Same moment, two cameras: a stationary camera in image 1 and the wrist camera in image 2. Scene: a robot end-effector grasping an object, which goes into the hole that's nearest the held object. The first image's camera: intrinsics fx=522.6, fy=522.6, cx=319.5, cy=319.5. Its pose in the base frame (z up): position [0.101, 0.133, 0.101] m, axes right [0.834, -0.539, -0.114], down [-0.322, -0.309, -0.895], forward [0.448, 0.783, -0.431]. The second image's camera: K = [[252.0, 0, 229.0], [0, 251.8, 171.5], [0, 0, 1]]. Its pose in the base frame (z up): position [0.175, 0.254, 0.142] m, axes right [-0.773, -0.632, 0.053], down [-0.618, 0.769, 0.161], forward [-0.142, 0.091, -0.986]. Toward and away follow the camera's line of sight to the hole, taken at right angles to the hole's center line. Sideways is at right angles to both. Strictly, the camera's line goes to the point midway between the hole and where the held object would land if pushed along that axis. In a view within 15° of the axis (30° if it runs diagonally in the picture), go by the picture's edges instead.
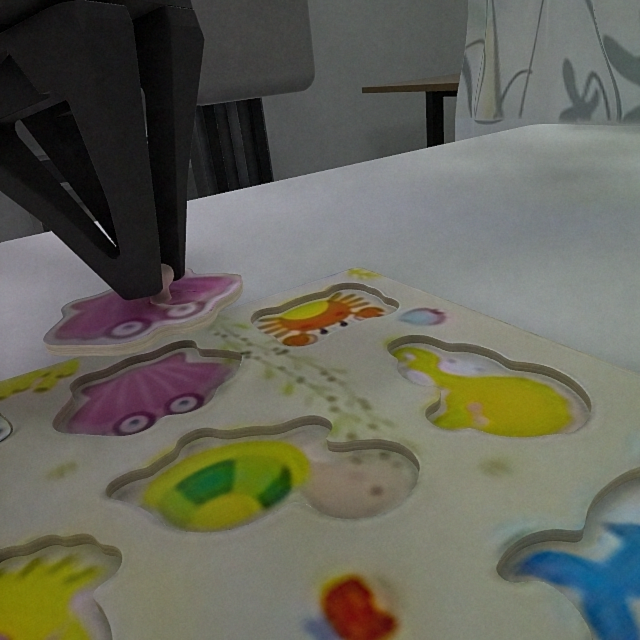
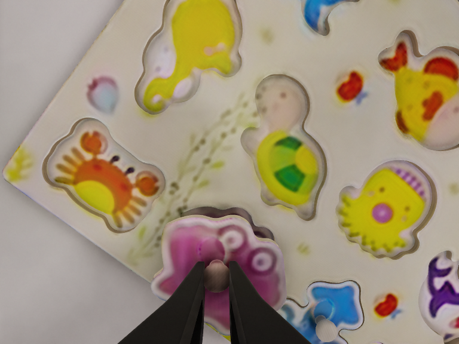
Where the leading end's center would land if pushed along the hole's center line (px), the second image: (220, 243)
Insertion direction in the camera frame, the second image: [-0.05, -0.16, 0.99]
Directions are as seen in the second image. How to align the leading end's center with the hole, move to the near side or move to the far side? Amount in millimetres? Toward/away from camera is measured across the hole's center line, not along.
Far side, 5.4 mm
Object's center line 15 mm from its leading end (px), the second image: (222, 289)
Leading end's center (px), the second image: (221, 269)
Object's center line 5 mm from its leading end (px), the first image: (147, 298)
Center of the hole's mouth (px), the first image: (152, 384)
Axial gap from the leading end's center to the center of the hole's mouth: 27.1 mm
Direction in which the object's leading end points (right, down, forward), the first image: [0.12, 0.89, 0.43]
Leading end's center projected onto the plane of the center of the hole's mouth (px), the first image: (170, 380)
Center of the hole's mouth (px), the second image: (226, 252)
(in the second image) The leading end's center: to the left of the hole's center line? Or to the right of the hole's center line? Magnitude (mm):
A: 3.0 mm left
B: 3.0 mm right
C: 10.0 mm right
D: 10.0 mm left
A
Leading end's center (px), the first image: (150, 312)
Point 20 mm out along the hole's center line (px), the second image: (227, 271)
